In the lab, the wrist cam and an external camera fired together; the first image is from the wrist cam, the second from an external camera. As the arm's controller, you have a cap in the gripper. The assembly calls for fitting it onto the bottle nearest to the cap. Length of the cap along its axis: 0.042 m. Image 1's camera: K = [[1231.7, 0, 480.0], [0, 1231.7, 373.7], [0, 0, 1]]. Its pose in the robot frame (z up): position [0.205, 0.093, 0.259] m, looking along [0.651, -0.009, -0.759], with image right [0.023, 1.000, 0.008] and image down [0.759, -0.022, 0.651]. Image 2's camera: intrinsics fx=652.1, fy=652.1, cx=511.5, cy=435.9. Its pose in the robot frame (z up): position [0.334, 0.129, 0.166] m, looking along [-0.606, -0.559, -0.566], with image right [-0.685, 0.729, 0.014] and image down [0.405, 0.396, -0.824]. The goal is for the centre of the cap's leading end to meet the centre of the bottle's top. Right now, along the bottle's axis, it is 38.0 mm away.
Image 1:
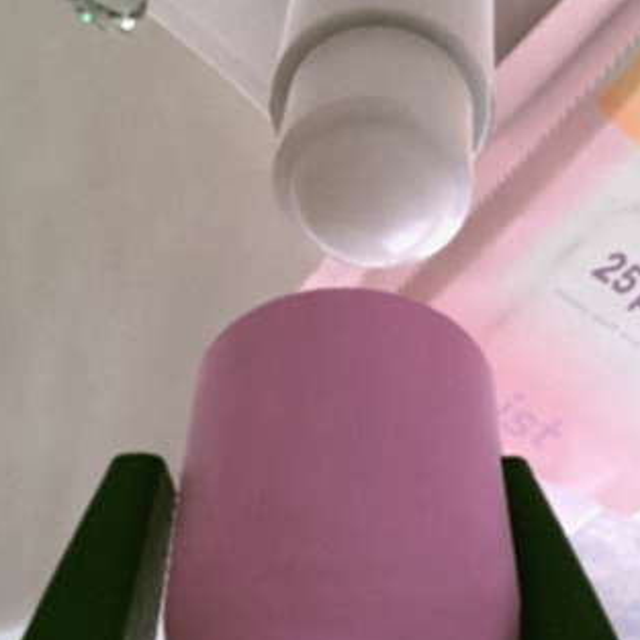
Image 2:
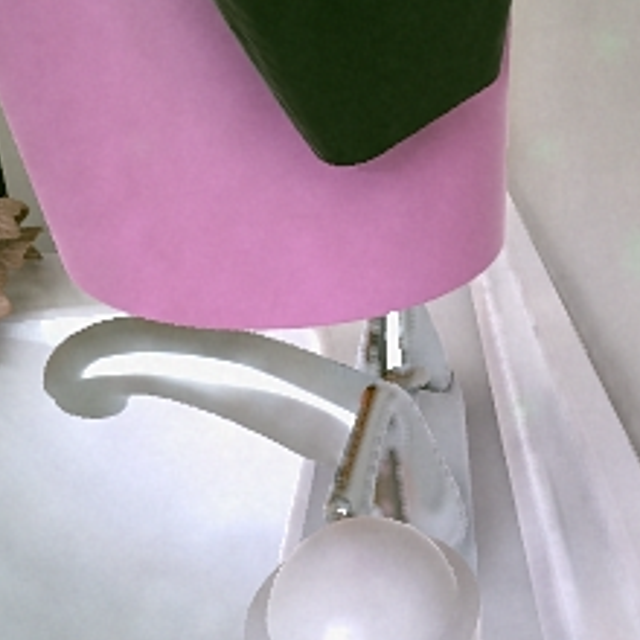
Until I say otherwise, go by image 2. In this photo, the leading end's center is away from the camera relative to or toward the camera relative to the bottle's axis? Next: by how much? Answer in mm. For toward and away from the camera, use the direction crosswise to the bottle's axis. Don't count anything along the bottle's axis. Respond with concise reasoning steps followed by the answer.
Image 2: leading end at (300, 231), bottle at (355, 542)
Image 1: leading end at (346, 405), bottle at (368, 228)
Let g be the gap along the axis, d the offset away from image 2's camera, and s the offset to the right in image 2
s ≈ -0.3 mm
In image 2 it looks 28.2 mm out along the axis: 0.74 g + 0.68 d = 28.2
In image 1 it looks -0.3 mm across the axis (right is positive): -0.94 d + 0.33 s = -0.3
Solving: g = 37.9 mm, d = 0.2 mm
Answer: away, 0.2 mm

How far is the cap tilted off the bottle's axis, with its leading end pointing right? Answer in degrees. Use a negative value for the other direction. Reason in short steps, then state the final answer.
Leading end at (300, 231)
10 mm back along its center line: (281, 109)
If it were straight, that would be at (279, 108)
The difference has a component of 1.0 px right
At about 12.94 px/mm, that's 1.0 / 12.94 = 0.1 mm
Its tail end leans asin(0.1 / 10) = 1° that way, so its leading end points left
Answer: -1

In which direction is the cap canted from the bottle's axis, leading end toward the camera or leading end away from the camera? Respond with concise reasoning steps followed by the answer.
If it were straight, the cap would be seen about 73° from end-on
It's seen about 69° from end-on
Its tail end leans 73 - 69 = 4° toward the camera, so its leading end points away from the camera
Answer: away
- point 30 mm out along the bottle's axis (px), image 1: (353, 361)
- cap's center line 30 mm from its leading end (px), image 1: (344, 604)
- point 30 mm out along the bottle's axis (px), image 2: (317, 315)
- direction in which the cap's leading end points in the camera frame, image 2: [-0.04, 0.78, 0.62]
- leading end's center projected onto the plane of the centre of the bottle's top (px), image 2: (353, 541)
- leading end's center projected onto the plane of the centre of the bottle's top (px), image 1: (366, 229)

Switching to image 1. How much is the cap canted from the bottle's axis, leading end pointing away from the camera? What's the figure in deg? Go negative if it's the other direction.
-1
